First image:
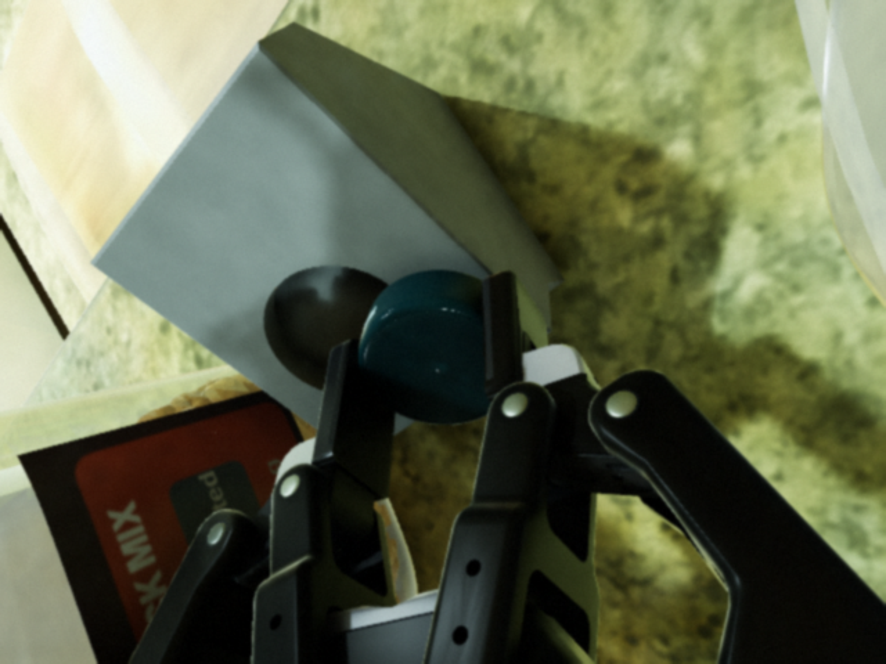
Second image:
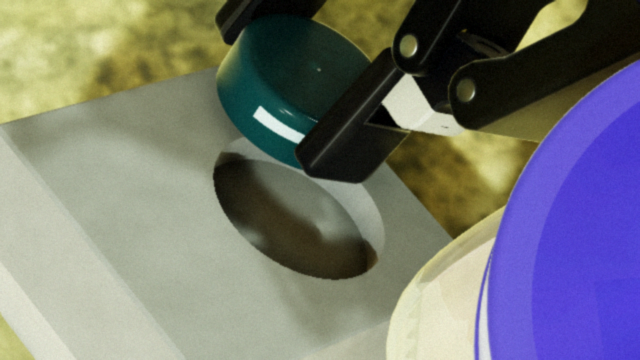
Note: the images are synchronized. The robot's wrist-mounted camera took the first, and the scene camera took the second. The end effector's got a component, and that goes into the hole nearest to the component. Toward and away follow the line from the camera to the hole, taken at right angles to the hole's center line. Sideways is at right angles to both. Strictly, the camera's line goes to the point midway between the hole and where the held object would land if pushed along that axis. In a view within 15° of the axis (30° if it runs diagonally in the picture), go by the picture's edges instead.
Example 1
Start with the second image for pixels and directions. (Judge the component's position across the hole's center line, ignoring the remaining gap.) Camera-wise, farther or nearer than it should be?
Farther
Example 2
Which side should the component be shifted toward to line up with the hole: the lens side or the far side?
the lens side
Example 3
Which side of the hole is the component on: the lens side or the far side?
the far side
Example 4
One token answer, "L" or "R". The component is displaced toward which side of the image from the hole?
L
